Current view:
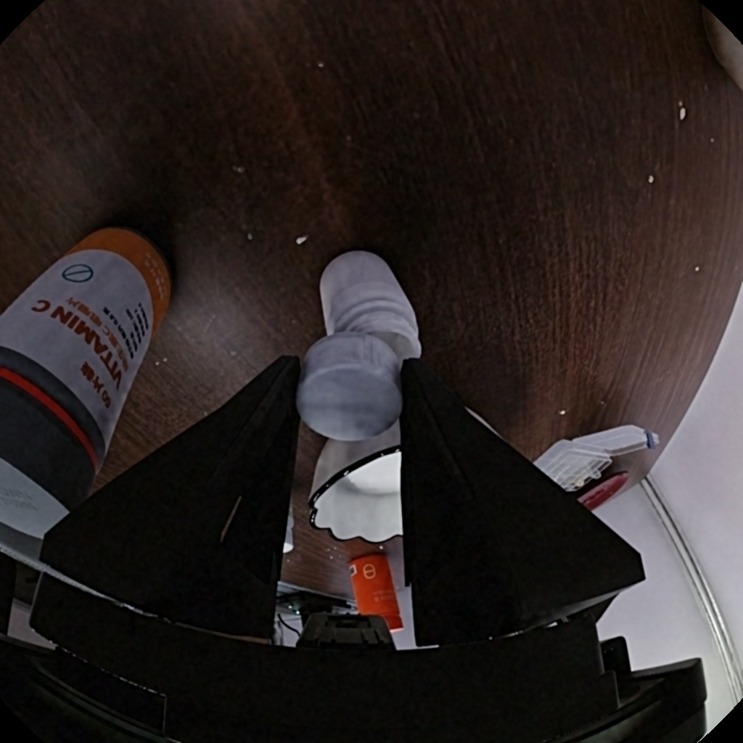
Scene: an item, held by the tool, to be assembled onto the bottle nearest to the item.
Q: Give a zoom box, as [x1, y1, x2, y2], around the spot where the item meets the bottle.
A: [220, 220, 500, 500]
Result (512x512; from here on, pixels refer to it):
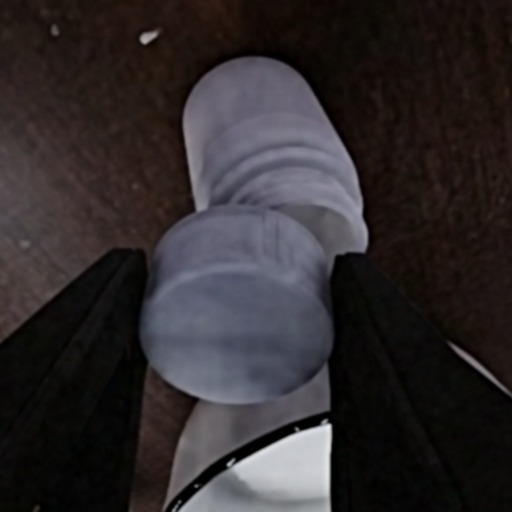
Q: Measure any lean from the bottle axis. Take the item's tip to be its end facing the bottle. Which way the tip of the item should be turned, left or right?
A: It should be turned to the left.
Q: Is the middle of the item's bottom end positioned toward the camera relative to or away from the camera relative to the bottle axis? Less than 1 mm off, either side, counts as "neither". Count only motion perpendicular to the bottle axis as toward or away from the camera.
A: toward
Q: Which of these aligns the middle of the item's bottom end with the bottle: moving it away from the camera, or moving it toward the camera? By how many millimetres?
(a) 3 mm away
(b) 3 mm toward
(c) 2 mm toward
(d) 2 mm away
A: a
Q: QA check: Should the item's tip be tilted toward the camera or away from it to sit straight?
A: The tip should be tilted 5.8° toward the camera.
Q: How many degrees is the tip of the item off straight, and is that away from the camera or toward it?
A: 5.8°, away from the camera
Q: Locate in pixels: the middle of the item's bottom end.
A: (239, 279)
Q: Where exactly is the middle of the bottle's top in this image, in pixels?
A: (298, 257)
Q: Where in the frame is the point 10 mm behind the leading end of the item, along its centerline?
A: (237, 320)
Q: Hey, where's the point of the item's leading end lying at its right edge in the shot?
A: (327, 263)
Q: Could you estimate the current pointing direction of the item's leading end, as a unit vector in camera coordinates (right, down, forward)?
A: [-0.01, -0.62, 0.78]
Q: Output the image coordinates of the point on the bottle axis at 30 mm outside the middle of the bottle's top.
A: (344, 392)
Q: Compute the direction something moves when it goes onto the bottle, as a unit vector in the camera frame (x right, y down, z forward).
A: [-0.19, -0.66, 0.73]
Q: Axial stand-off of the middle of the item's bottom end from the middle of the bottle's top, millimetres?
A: 5 mm
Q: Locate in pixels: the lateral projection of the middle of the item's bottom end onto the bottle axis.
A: (305, 276)
